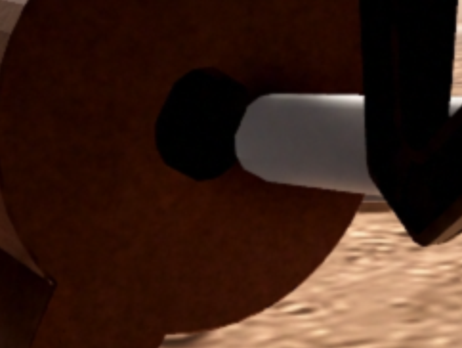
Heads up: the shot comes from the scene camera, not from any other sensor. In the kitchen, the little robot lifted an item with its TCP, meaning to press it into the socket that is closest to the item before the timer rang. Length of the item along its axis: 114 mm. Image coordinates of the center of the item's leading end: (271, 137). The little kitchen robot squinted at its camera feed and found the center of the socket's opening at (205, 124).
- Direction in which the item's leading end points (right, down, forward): [-0.47, -0.17, 0.86]
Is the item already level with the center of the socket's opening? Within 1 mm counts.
Yes
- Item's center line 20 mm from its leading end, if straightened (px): (344, 163)
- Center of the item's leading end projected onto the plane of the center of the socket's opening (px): (268, 136)
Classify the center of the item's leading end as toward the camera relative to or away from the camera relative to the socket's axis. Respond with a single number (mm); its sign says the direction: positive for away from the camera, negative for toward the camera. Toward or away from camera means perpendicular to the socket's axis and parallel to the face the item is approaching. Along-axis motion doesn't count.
10.9
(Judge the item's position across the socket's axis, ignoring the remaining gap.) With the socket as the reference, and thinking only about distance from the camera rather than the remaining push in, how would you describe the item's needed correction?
Closer to the camera
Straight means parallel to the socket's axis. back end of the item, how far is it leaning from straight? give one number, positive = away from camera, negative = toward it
-4°
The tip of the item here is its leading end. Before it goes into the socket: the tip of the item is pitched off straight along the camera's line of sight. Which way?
Away from the lens
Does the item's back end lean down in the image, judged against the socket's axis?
No
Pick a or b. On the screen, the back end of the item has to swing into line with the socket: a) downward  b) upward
a
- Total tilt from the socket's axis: 8°
